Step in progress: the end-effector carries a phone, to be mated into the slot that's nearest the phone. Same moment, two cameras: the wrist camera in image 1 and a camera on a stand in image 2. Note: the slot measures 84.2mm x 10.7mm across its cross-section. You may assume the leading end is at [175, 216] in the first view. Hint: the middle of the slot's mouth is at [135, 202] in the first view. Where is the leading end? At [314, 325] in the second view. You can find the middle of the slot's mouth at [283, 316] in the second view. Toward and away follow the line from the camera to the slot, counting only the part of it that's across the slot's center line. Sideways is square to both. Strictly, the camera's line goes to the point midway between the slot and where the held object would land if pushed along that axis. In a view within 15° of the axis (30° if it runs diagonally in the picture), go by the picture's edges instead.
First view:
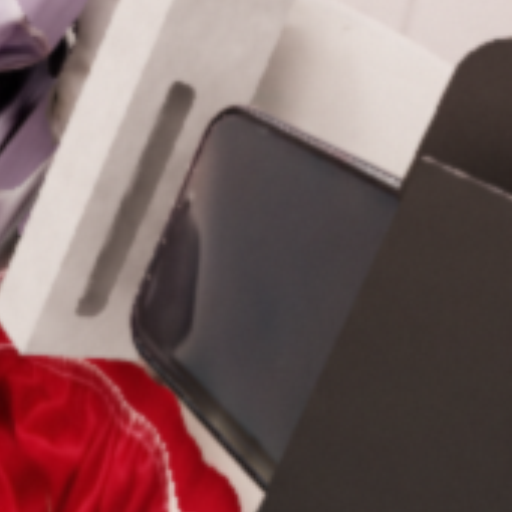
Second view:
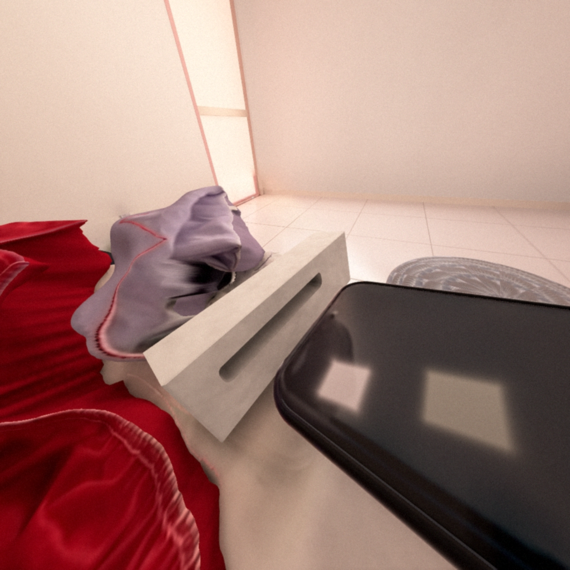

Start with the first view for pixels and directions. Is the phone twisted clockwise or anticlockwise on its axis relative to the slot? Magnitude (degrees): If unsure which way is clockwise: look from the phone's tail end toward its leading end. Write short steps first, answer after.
Across its leading end, its midline runs from [137, 308] to [215, 122]
Matched to the slot, that would run from [136, 307] to [216, 122]
So it's rolled about 1° anticlockwise
=> 1° anticlockwise

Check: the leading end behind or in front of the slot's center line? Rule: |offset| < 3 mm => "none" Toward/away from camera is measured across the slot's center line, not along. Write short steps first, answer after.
The first view: leading end at [175, 216], slot at [135, 202]
The second view: leading end at [314, 325], slot at [283, 316]
Let g be the gap along the axis, d the offset away from the first view's camera, and s the offset downward in the first view
s ≈ -4.5 mm
In the first view it looks 12.2 mm out along the axis: 0.61 g + 0.79 d + 0.01 s = 12.2
In the second view it looks -0.5 mm across the axis (down is positive): 0.85 d + 0.53 s = -0.5
Solving: g = 17.2 mm, d = 2.2 mm
=> none
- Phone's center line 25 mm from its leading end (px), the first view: [221, 250]
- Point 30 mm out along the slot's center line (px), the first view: [183, 241]
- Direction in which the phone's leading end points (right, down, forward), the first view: [-0.61, -0.33, 0.71]
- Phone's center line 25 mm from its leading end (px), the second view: [364, 342]
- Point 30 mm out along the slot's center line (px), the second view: [332, 333]
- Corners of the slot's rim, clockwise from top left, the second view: [216, 371], [320, 271], [322, 284], [227, 386]
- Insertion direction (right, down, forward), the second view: [-0.74, -0.14, 0.66]
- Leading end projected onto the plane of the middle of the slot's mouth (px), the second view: [289, 317]
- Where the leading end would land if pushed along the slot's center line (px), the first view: [148, 195]

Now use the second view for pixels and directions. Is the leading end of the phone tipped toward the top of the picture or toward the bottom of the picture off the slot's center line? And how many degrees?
0°
